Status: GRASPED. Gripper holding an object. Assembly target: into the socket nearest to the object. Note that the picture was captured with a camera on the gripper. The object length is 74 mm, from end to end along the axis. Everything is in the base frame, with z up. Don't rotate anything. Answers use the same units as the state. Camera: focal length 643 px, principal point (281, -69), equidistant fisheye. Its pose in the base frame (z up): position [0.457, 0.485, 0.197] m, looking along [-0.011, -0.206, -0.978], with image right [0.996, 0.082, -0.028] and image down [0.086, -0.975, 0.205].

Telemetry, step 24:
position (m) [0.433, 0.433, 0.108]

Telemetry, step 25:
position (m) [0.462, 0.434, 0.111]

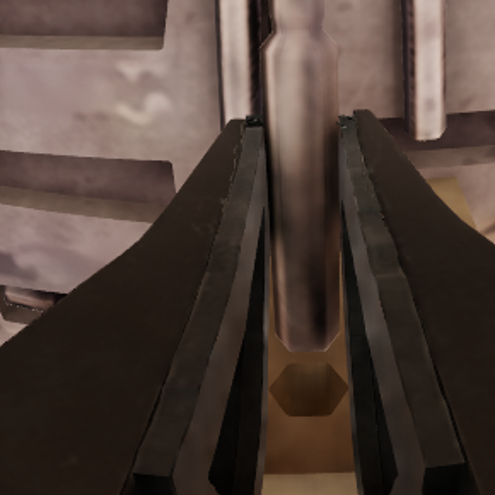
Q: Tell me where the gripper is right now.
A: [0.462, 0.434, 0.111]
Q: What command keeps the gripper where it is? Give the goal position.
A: [0.462, 0.434, 0.111]
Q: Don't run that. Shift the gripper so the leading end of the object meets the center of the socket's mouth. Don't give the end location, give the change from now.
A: [0.002, -0.016, 0.000]
